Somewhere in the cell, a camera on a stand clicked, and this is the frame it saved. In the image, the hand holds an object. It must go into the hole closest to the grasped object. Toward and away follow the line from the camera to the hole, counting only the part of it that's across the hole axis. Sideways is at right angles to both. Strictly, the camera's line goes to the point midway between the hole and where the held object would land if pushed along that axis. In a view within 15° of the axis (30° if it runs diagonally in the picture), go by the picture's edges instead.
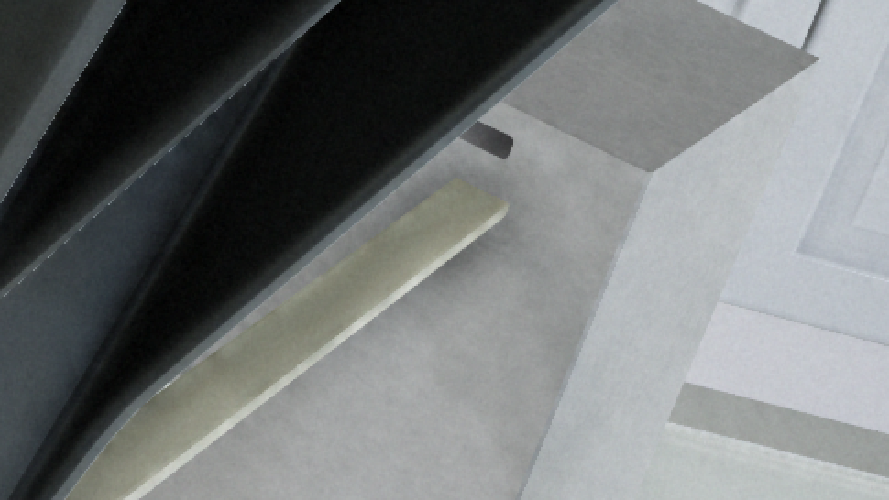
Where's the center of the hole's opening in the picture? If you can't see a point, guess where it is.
[480, 134]
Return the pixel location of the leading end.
[479, 197]
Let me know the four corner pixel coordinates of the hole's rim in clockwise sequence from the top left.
[454, 108], [515, 138], [506, 161], [445, 131]
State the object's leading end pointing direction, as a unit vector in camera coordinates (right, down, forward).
[0.40, -0.32, 0.86]
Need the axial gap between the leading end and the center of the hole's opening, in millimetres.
7 mm
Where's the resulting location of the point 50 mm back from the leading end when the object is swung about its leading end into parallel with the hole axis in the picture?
[198, 368]
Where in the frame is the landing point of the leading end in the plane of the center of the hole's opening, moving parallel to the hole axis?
[511, 177]
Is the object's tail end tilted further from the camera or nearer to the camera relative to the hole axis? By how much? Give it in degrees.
Further, 4°
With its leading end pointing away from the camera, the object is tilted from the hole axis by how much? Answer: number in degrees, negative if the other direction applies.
-4
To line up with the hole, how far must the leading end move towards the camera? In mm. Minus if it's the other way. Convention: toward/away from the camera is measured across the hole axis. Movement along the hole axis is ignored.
0
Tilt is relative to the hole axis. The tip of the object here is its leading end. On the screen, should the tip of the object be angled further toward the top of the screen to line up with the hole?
No
